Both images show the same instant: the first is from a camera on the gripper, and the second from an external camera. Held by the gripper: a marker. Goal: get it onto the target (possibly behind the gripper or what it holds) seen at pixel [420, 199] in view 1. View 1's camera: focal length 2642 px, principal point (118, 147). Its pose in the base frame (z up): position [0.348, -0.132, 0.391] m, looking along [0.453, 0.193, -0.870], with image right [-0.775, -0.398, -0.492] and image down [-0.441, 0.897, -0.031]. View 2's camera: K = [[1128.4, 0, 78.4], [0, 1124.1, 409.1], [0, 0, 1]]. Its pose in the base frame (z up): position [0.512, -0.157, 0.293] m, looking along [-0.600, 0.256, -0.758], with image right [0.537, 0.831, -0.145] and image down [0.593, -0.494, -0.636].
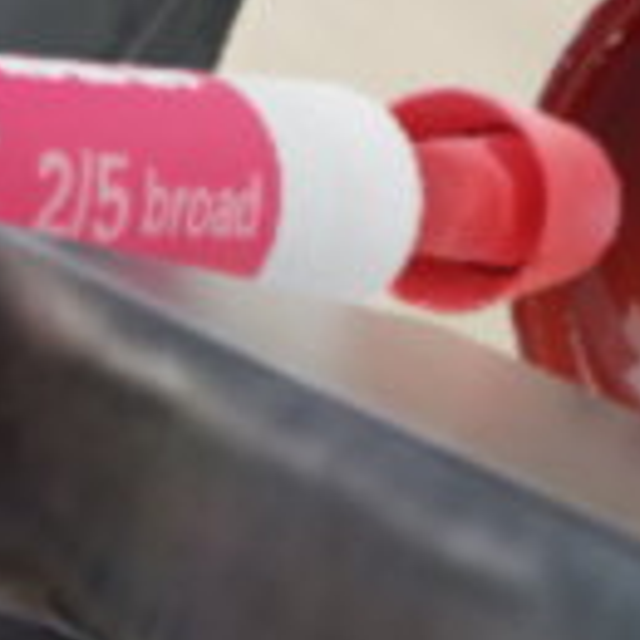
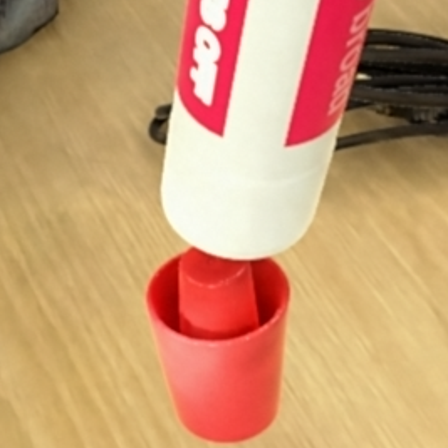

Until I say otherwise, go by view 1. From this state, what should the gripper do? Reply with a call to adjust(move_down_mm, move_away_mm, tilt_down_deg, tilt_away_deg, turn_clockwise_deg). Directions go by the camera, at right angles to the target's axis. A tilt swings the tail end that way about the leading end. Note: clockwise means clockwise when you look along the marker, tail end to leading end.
adjust(-0.4, -3.4, 0, -12, 0)
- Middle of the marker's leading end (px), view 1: (329, 200)
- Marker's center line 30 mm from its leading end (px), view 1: (69, 189)
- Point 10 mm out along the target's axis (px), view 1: (369, 197)
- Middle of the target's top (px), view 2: (214, 260)
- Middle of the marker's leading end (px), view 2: (236, 203)
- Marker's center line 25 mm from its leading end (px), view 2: (273, 29)
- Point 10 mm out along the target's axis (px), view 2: (210, 199)
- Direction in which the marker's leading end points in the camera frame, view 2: [-0.03, 0.55, 0.84]
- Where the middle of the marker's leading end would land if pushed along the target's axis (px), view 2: (239, 265)
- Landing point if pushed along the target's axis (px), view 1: (381, 202)
